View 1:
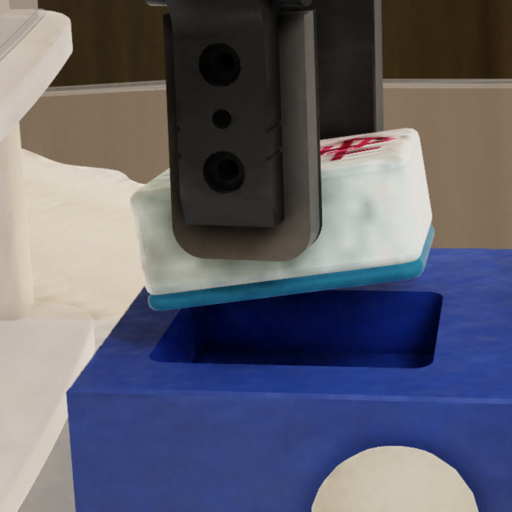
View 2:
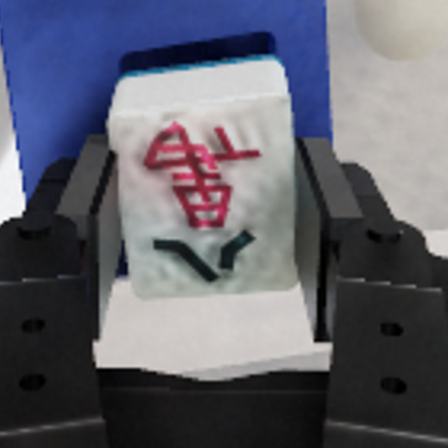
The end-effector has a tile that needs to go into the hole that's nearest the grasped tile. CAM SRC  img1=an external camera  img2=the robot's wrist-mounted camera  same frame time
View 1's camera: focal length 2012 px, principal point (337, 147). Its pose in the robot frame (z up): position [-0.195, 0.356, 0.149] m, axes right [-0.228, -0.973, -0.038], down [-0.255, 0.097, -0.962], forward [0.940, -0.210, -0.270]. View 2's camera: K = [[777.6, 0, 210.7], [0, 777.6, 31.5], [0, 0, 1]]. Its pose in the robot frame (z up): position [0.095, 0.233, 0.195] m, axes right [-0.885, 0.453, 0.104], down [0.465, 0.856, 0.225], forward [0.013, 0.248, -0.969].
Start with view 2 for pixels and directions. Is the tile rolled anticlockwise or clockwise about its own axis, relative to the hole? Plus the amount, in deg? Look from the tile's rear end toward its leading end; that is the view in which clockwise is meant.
0°
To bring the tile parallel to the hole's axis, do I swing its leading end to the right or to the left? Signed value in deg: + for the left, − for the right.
8
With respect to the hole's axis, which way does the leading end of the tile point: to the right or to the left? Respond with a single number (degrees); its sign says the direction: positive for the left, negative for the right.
-8
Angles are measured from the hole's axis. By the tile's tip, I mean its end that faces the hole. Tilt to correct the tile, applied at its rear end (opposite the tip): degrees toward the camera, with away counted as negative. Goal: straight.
7°
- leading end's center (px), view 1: (301, 273)
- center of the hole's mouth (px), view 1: (305, 325)
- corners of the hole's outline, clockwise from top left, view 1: (194, 287), (452, 292), (429, 368), (145, 361)
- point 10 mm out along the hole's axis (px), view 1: (302, 267)
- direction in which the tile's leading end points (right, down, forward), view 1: [0.16, 0.98, 0.14]
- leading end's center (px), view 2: (207, 153)
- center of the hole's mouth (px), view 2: (205, 136)
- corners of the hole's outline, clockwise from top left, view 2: (115, 47), (275, 30), (288, 219), (138, 238)
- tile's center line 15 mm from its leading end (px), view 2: (207, 193)
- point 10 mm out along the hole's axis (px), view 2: (209, 153)
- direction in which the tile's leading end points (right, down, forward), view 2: [0.00, -0.37, 0.93]
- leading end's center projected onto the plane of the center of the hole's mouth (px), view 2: (203, 138)
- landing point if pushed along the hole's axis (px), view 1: (304, 324)
